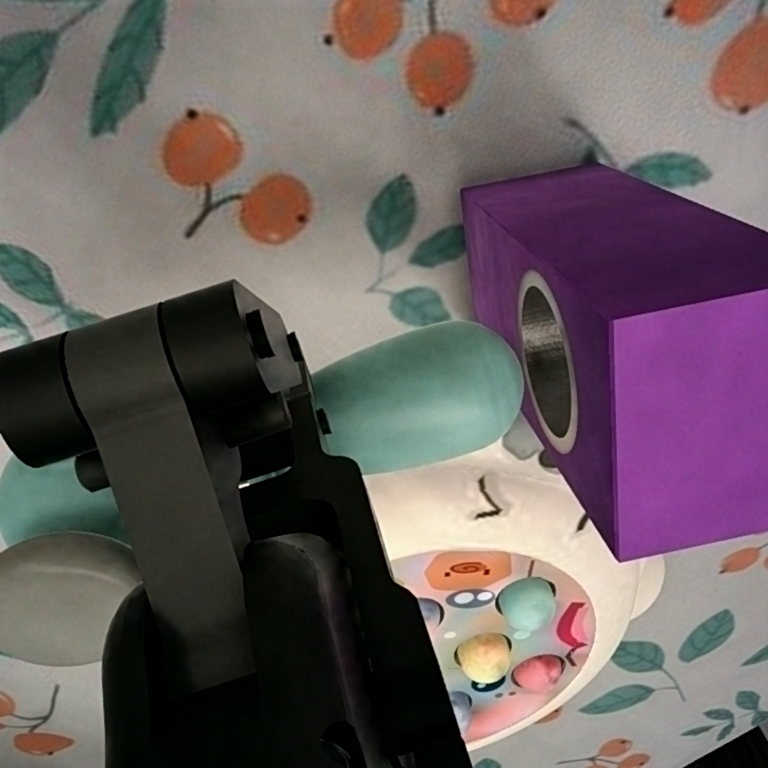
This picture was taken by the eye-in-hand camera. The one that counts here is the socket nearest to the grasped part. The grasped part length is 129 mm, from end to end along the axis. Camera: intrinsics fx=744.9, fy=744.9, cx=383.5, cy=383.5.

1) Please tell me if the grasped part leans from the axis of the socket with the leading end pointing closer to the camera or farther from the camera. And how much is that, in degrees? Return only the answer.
Closer, 0.4 degrees
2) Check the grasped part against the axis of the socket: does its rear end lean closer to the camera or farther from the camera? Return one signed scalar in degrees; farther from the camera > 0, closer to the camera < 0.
0.4
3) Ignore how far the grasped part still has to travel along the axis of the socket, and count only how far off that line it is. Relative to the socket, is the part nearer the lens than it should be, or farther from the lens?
Nearer
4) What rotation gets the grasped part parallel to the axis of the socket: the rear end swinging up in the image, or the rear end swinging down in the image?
Up
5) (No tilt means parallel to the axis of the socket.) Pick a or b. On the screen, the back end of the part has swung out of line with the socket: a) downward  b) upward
a
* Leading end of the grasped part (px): (519, 368)
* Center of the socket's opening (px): (544, 362)
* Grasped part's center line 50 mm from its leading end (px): (325, 426)
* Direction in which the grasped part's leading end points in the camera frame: [0.96, -0.29, 0.04]
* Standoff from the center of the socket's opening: 6.9 mm
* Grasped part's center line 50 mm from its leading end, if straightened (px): (320, 408)
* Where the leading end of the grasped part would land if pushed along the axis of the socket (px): (547, 362)
